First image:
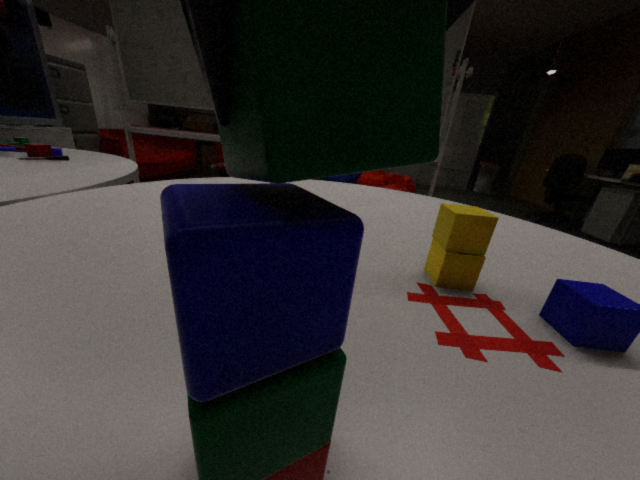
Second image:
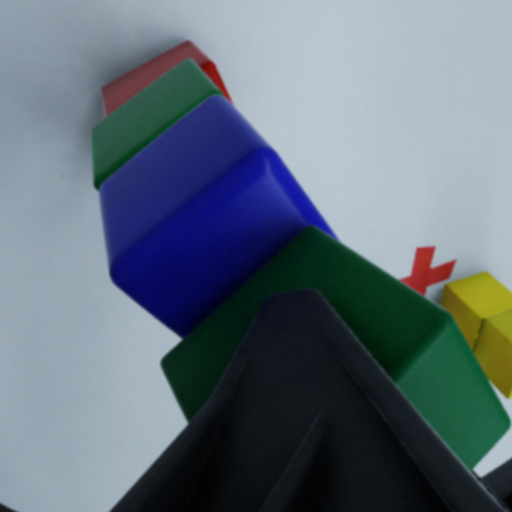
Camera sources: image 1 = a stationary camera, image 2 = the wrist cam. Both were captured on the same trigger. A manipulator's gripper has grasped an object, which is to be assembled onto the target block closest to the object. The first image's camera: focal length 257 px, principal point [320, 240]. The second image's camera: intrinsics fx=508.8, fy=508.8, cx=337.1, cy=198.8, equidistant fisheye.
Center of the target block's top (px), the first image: [256, 197]
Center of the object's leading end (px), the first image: [321, 171]
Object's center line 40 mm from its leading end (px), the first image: [308, 17]
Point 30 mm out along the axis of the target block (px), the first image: [256, 82]
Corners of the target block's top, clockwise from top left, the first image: [164, 182], [293, 181], [363, 214], [172, 231]
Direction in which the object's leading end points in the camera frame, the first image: [0.09, 0.95, 0.31]
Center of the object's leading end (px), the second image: [287, 346]
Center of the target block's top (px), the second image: [245, 278]
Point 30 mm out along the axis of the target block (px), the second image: [292, 362]
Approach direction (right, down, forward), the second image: [-0.45, -0.45, 0.77]
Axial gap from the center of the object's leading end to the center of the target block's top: 9 mm
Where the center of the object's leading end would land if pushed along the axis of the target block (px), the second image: [275, 326]
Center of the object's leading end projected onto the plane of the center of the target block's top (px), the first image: [318, 197]
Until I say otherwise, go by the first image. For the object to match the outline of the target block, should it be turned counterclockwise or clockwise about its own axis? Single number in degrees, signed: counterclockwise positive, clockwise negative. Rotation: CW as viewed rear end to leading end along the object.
1
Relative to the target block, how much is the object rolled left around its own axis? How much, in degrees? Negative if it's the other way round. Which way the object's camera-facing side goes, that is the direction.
1
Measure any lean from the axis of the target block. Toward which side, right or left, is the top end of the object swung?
left
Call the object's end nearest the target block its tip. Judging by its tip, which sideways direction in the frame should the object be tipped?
Left
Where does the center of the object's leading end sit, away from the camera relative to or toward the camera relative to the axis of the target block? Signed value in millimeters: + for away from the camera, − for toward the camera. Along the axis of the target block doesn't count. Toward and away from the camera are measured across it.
5
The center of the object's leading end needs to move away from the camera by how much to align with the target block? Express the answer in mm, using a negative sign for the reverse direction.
-5
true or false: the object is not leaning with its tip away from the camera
true
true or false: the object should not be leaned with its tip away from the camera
false
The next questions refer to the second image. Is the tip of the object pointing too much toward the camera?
No
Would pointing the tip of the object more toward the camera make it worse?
No
